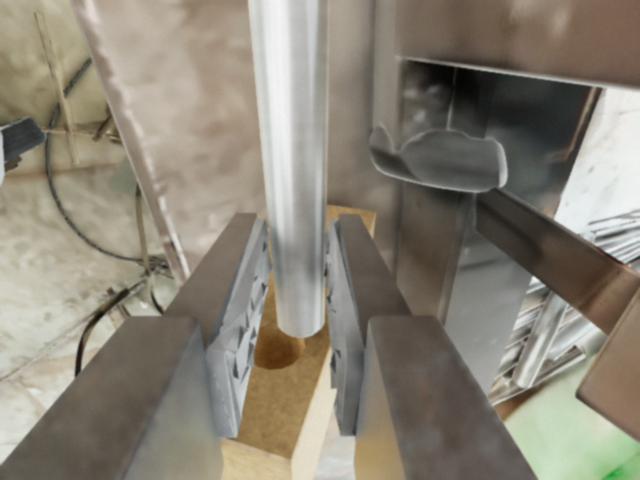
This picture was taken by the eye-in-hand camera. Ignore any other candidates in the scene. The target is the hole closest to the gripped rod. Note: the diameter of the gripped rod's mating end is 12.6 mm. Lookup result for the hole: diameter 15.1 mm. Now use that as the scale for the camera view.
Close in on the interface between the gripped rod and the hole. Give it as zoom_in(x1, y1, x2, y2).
zoom_in(160, 140, 500, 480)
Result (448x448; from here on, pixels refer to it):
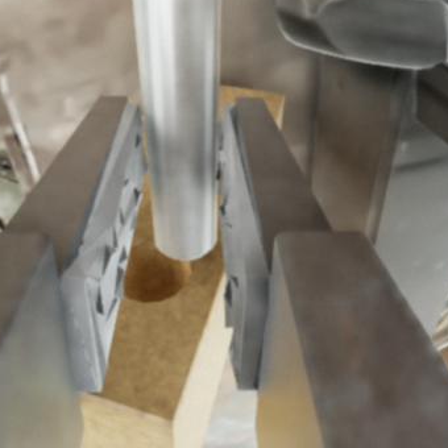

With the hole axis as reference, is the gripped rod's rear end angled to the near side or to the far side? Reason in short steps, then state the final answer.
If it were straight, the gripped rod would be seen about 43° from end-on
It's seen about 57° from end-on
Its rear end leans 57 - 43 = 14° to the far side, so its leading end points to the near side
Answer: Far side

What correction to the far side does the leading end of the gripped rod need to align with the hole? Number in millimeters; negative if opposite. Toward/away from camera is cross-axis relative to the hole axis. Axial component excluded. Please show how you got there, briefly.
Leading end at (186, 247), hole at (152, 269)
Gap along the axis ≈ 9.1 mm
Pushed straight in, it lands at (186, 280)
Its miss has a component of 13.5 px to the near side
Scale that way ≈ 4.09 px/mm
Offset = 13.5 / 4.09 = 3.3 mm
Answer: 3.3

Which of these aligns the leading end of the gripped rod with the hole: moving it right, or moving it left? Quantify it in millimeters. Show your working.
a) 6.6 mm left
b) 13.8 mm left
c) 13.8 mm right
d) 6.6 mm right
Leading end at (186, 247), hole at (152, 269)
Gap along the axis ≈ 9.1 mm
Pushed straight in, it lands at (186, 280)
Its miss has a component of 33.9 px right
Scale that way ≈ 5.15 px/mm
Offset = 33.9 / 5.15 = 6.6 mm
Answer: a
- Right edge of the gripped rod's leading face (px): (216, 244)
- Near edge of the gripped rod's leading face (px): (188, 265)
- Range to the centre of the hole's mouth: 9.4 cm
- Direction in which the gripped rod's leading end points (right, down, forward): [0.01, 0.95, 0.32]
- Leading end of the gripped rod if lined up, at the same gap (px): (149, 236)
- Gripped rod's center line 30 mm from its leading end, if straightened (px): (183, 102)
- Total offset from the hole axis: 7.4 mm
